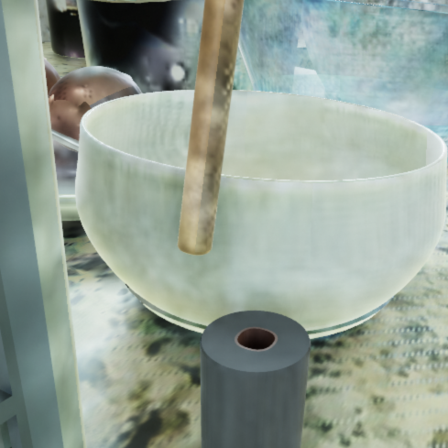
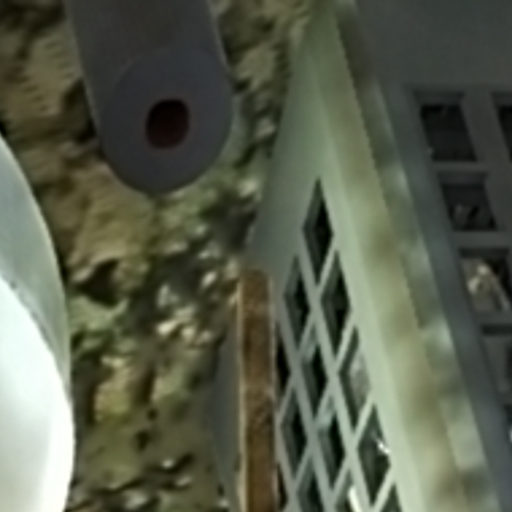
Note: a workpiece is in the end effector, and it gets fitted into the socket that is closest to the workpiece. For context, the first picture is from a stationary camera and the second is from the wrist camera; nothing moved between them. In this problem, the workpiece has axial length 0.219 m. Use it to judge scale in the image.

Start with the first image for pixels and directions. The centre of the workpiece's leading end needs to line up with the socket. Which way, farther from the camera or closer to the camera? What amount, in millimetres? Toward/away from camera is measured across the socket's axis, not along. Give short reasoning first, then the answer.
The first image: leading end at (194, 251), socket at (256, 338)
The second image: leading end at (254, 281), socket at (167, 123)
Let g be the gap along the axis, d the offset away from the first image's camera, and s the offset to the right in the first image
s ≈ -11.0 mm
In the first image it looks 13.7 mm out along the axis: 0.83 g + 0.56 d + 0.03 s = 13.7
In the second image it looks 6.7 mm across the axis (right is positive): -0.99 d - 0.14 s = 6.7
Solving: g = 20.4 mm, d = -5.2 mm
=> 5.2 mm farther

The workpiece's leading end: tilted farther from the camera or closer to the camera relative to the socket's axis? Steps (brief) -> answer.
If it were straight, the workpiece would be seen about 64° from end-on
It's seen about 74° from end-on
Its back end leans 74 - 64 = 10° farther from the camera, so its leading end points closer to the camera
=> closer

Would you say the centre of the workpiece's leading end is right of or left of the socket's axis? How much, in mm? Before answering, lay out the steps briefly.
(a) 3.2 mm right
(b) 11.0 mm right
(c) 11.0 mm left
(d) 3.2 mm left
Leading end at (194, 251), socket at (256, 338)
Gap along the axis ≈ 20.7 mm
Pushed straight in, it lands at (195, 355)
Its miss has a component of 60.3 px left
Scale that way ≈ 5.48 px/mm
Offset = 60.3 / 5.48 = 11.0 mm
=> c
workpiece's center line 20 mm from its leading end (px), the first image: (209, 127)
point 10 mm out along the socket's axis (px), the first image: (258, 293)
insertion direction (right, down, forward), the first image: [-0.10, 0.88, 0.46]
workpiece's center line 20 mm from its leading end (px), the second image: (257, 393)
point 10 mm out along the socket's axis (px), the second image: (182, 180)
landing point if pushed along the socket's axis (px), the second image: (224, 167)
